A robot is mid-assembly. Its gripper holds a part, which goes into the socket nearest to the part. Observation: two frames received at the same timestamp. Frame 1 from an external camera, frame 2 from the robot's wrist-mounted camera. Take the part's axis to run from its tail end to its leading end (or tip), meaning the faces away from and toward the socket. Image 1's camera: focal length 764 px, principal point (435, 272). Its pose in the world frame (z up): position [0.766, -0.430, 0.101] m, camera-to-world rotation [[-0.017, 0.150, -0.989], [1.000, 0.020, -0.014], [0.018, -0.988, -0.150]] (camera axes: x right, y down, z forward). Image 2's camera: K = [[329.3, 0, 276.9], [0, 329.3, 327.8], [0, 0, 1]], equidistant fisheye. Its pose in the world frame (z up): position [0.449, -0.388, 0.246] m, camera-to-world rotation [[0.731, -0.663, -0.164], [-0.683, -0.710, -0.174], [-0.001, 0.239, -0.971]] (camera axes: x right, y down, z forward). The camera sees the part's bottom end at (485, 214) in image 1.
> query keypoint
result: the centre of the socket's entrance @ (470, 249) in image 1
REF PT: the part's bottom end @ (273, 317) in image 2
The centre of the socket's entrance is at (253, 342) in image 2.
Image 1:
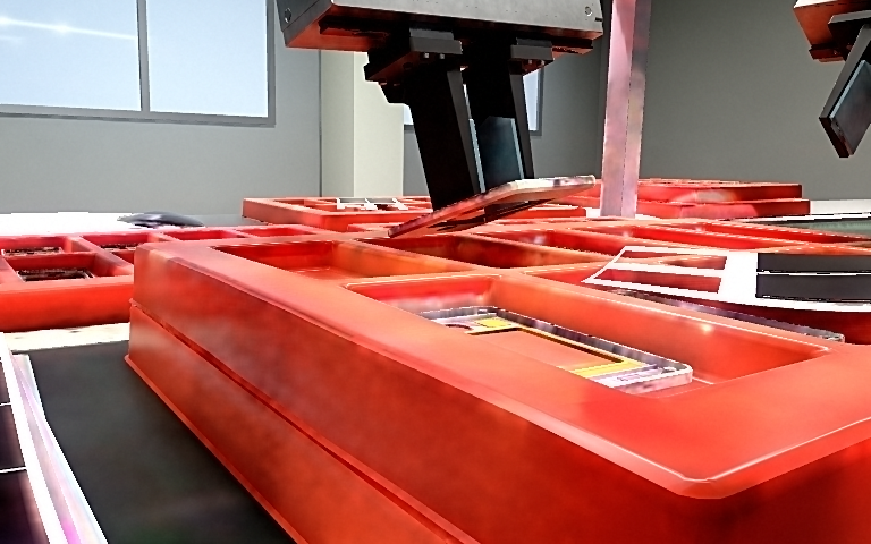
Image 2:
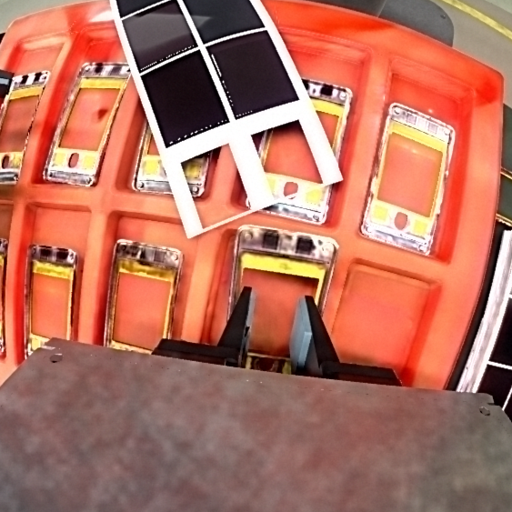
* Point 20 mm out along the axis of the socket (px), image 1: (471, 207)
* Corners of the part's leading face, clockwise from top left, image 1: (385, 240), (515, 192), (601, 185), (463, 231)
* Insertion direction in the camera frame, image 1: [-0.02, 0.99, 0.15]
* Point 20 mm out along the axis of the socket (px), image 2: (250, 353)
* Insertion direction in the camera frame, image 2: [0.00, -0.24, 0.97]
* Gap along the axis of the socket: 18.5 mm
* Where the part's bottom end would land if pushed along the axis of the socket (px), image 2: (274, 310)
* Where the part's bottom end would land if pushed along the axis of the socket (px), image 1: (484, 255)
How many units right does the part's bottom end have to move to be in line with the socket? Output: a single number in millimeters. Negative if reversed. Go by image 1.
-6.6
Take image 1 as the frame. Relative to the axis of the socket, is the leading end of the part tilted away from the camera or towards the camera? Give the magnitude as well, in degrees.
Towards, 11°
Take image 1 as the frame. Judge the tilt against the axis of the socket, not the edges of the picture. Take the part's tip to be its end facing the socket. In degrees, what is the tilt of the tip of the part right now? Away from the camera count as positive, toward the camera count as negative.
-11°
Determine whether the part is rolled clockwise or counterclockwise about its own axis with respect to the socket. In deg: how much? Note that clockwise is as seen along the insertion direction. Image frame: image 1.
Counterclockwise, 3°
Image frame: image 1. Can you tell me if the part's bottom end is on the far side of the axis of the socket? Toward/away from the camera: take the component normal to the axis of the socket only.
No
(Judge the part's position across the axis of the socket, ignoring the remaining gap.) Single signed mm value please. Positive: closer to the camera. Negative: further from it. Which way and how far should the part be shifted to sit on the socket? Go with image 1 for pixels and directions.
-22.1
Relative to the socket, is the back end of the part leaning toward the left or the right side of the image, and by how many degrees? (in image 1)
Toward the left side, 13 degrees
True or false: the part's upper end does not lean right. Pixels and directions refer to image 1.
true
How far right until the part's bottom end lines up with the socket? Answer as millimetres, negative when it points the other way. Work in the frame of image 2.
-12.5
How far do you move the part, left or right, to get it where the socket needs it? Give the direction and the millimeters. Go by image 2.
12.5 mm left
